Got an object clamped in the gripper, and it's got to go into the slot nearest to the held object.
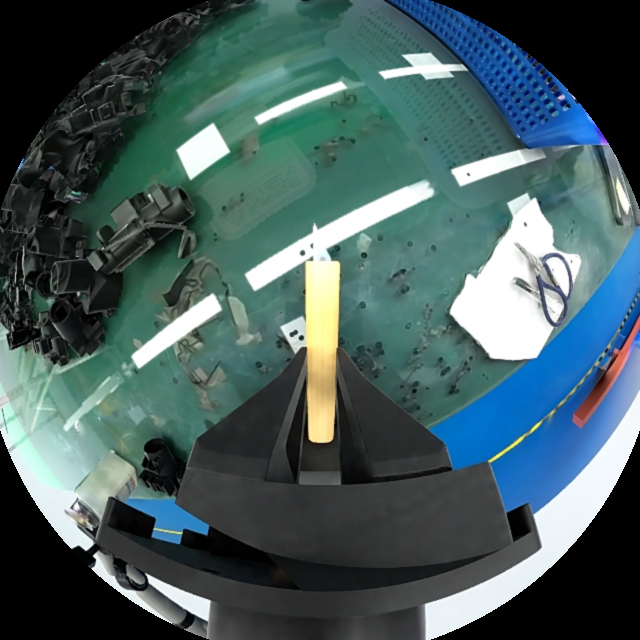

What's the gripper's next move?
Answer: Tilt the object's back end 16.4° nearer to the camera, pivoting on its leading end. Shift the object 2 mm further from the camera. Then push it straight in.

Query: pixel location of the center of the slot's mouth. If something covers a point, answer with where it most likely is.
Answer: (321, 438)

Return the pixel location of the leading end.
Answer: (320, 439)

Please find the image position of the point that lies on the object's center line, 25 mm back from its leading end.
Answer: (321, 408)

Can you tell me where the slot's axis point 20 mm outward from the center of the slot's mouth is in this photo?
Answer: (320, 422)

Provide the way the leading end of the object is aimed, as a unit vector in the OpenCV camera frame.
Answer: [-0.01, 0.96, 0.26]

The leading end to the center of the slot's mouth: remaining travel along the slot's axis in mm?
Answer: 3 mm

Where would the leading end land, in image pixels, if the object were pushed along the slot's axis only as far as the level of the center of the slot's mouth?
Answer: (321, 441)

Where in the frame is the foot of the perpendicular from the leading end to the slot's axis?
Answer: (321, 436)

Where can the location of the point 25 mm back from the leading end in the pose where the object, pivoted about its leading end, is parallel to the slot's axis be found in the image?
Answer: (320, 417)

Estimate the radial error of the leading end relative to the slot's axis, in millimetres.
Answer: 2
